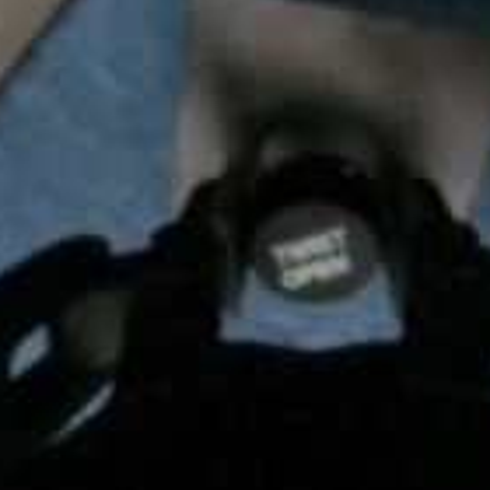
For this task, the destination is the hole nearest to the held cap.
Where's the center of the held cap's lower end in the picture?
(316, 207)
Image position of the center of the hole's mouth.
(319, 175)
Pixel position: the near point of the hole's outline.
(325, 121)
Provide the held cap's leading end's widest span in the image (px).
129
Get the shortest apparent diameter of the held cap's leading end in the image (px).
105
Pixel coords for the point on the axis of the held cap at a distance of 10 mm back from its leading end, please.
(316, 235)
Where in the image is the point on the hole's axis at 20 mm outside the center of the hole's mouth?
(313, 228)
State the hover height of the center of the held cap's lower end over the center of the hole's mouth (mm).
12.6
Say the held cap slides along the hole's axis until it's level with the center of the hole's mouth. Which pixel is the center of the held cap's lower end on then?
(320, 176)
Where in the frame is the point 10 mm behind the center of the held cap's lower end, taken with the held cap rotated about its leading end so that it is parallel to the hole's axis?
(313, 236)
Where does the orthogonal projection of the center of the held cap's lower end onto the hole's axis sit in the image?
(315, 207)
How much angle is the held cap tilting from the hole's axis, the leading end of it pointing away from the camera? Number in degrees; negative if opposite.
3
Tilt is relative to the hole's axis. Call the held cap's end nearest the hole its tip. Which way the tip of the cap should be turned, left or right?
It should be turned to the right.
